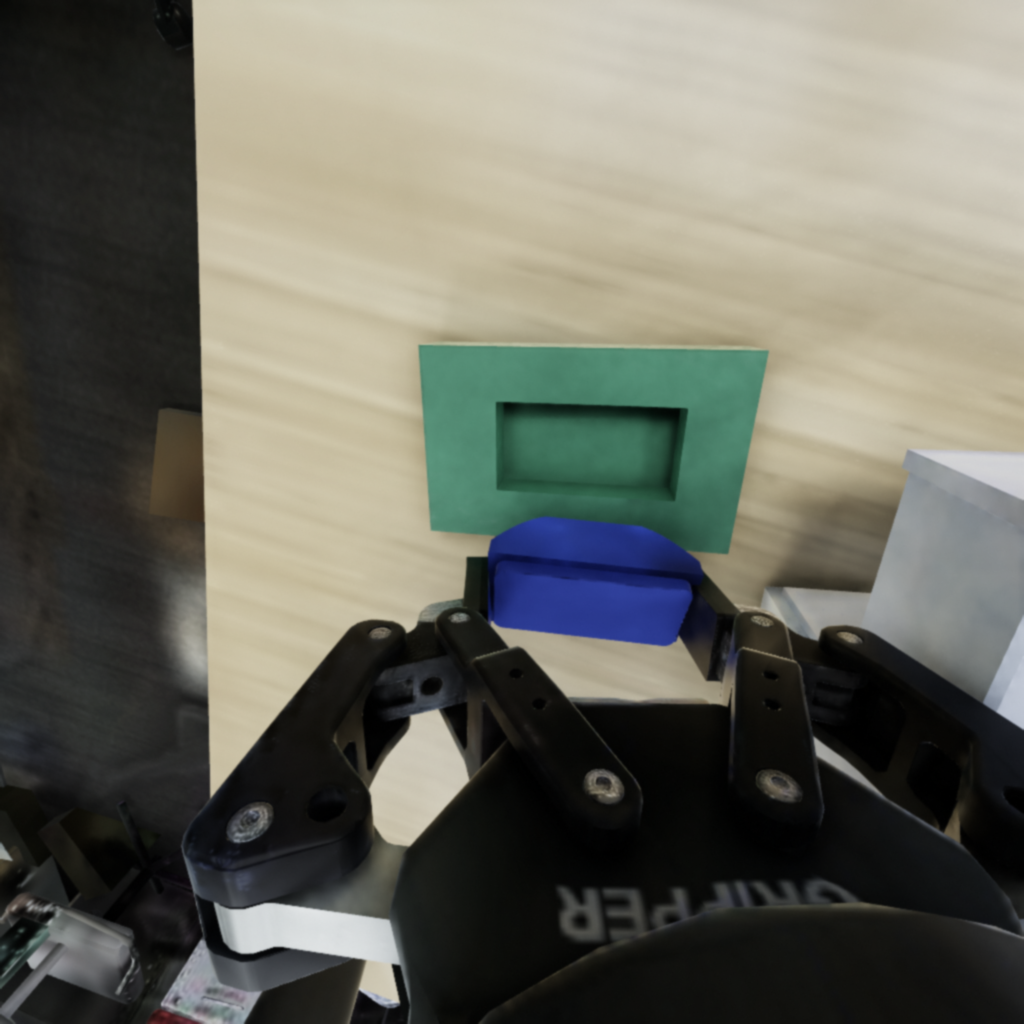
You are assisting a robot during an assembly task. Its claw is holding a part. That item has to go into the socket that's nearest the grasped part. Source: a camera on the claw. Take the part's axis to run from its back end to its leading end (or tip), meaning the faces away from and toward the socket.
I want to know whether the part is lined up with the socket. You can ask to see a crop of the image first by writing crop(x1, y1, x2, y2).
crop(420, 280, 880, 740)
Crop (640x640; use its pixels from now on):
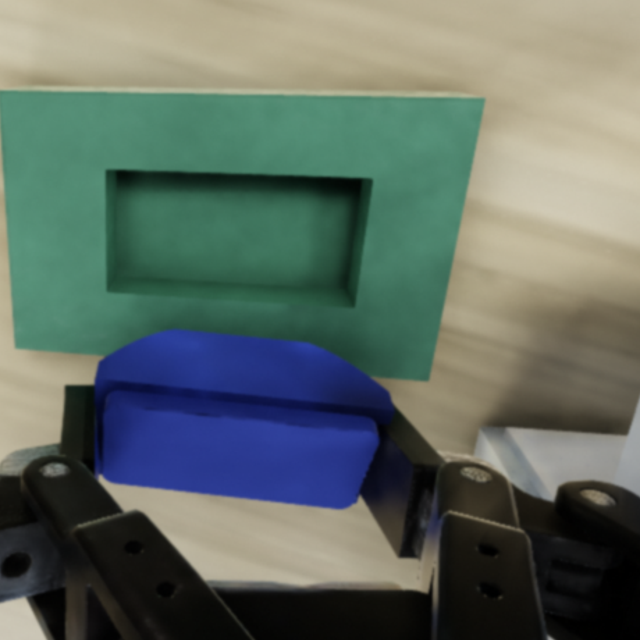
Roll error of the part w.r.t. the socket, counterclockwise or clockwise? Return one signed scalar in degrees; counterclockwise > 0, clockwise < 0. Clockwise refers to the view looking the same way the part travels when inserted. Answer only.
-5
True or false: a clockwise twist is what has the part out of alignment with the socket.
True
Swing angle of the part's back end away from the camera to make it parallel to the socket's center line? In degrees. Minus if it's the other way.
-16
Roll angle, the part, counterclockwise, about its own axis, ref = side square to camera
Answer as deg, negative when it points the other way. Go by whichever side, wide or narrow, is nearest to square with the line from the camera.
-9
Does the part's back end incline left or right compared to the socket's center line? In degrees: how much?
right, 4°
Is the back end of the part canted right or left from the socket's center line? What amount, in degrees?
right, 4°
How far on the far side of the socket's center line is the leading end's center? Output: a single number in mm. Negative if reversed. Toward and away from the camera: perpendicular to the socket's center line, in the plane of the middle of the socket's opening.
33.5
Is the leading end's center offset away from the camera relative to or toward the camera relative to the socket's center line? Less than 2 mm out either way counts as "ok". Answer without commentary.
away
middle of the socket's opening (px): [230, 239]
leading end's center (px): [231, 385]
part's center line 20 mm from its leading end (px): [232, 445]
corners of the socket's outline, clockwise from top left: [105, 169], [373, 178], [354, 308], [106, 292]
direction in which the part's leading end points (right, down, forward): [0.10, -0.62, 0.78]
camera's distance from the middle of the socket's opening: 17.1 cm
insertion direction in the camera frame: [0.17, -0.38, 0.91]
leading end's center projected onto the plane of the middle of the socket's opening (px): [232, 359]
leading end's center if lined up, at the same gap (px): [229, 256]
